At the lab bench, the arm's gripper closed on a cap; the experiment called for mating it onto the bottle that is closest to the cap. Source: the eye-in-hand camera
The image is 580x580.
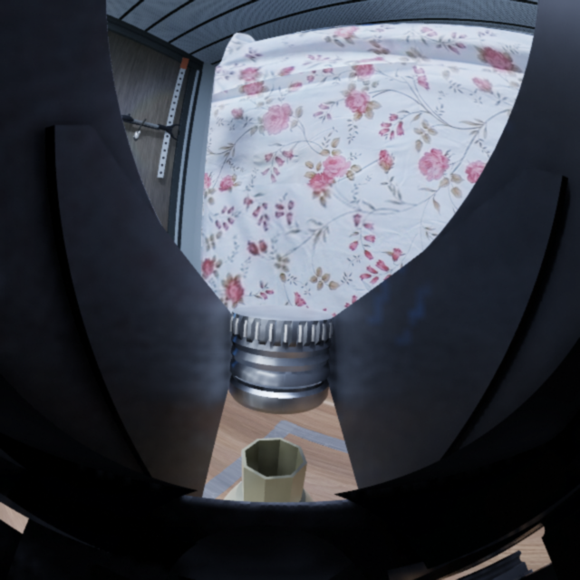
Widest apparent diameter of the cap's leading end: 98 px
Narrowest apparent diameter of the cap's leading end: 38 px
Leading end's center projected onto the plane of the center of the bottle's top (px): (272, 468)
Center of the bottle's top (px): (273, 456)
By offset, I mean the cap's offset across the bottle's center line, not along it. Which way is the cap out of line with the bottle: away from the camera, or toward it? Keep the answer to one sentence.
It is out of line toward the camera.
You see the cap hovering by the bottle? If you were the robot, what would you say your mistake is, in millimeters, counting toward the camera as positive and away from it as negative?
+7.2 mm
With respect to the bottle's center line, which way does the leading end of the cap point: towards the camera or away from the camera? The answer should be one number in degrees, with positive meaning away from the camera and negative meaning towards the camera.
-7
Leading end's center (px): (278, 393)
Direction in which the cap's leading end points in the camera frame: [-0.06, 1.00, 0.05]
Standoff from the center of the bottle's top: 36.1 mm
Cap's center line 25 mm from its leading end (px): (282, 321)
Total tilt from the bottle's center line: 7 degrees
